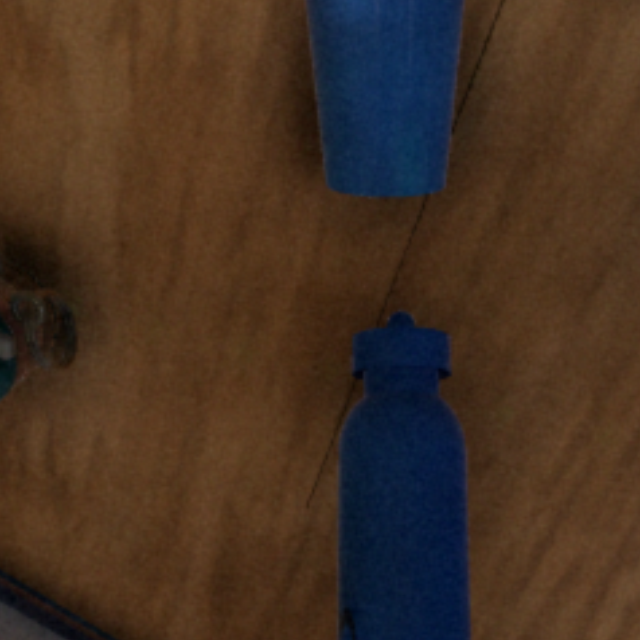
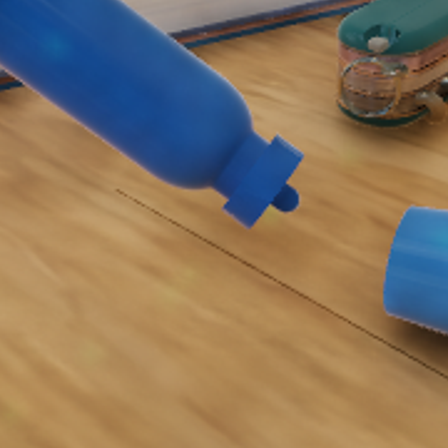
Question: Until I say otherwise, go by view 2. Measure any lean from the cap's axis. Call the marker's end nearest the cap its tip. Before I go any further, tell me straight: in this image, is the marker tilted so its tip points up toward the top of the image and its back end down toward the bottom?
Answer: No

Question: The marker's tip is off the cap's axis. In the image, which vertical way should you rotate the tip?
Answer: Up

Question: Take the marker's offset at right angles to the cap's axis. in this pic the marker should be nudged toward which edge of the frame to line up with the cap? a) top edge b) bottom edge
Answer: b

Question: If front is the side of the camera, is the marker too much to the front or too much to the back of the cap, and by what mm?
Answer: Too much to the front, 5.7 mm.

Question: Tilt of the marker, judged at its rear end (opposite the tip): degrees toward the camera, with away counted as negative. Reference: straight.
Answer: 22°

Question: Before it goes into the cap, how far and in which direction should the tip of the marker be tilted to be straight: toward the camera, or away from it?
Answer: 22° toward the camera
